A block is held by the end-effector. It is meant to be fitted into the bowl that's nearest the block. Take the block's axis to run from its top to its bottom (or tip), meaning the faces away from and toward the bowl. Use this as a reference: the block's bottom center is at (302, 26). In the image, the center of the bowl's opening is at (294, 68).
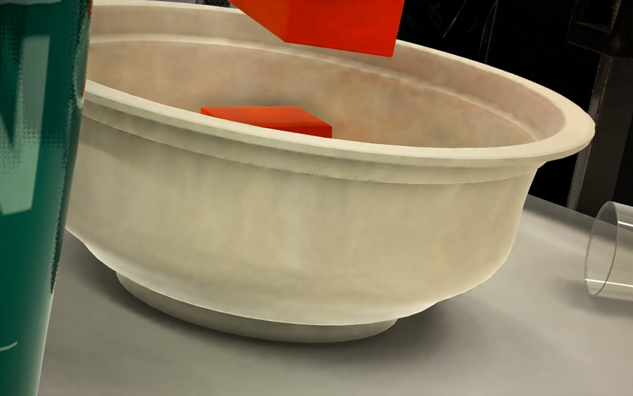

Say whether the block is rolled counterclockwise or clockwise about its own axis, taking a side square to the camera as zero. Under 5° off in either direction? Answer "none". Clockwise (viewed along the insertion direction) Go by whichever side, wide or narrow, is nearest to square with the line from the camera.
Counterclockwise

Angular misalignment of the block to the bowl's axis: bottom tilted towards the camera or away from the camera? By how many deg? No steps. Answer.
1° towards

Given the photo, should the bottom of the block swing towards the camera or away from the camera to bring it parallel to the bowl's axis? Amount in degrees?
1° away

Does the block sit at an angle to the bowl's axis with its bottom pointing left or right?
Left

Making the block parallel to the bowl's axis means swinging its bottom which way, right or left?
Right

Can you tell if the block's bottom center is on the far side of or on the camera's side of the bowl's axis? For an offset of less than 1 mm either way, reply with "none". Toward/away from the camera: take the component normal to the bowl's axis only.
Far side

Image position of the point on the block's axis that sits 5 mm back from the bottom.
(305, 7)

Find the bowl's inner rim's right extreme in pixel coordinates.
(563, 113)

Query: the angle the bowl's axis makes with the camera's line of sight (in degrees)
79

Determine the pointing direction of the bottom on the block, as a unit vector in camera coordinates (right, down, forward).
[-0.20, 0.95, 0.24]

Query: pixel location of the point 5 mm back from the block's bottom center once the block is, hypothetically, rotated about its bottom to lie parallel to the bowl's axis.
(305, 7)

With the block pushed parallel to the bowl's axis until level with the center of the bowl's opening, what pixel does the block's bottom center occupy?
(296, 59)

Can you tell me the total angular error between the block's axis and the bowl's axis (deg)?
2
